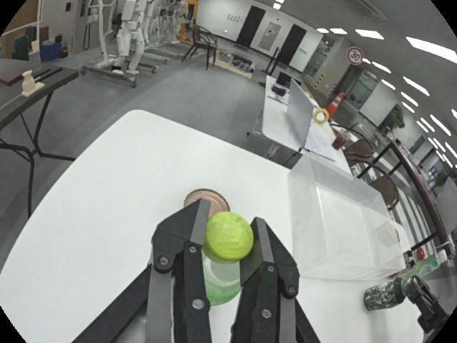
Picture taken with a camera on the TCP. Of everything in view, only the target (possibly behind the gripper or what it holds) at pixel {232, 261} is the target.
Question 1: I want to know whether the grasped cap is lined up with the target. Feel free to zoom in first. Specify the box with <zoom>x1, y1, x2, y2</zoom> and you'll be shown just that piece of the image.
<zoom>150, 190, 290, 330</zoom>
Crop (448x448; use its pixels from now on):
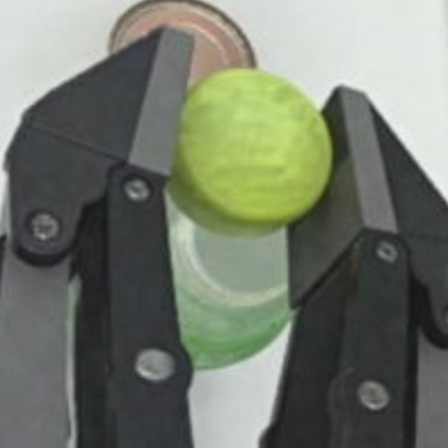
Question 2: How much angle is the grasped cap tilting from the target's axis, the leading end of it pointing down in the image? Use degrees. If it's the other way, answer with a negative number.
-2
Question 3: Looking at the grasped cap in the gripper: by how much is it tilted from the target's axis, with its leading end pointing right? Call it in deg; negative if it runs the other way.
1
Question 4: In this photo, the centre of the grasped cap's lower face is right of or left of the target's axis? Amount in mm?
Left, 12.4 mm
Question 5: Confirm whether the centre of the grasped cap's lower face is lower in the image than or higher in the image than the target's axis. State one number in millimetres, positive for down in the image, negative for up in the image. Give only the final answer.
-7.8
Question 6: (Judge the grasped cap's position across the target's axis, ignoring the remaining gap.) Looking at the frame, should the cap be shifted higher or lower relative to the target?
Lower
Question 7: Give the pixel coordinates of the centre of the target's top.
(264, 228)
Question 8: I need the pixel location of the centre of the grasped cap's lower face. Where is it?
(237, 161)
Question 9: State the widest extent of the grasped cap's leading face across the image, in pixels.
161 px
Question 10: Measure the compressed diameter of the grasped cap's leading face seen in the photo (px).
144 px
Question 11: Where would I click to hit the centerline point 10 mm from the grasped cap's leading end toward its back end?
(254, 143)
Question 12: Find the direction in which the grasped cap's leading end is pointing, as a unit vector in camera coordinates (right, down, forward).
[-0.33, 0.62, 0.71]
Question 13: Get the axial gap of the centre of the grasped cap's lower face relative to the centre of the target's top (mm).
18.0 mm
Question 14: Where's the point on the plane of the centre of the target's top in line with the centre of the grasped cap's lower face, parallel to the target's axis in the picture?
(209, 189)
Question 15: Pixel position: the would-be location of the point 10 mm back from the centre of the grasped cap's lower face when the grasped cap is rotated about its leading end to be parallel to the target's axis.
(255, 141)
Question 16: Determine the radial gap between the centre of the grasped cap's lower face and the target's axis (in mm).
14.6 mm
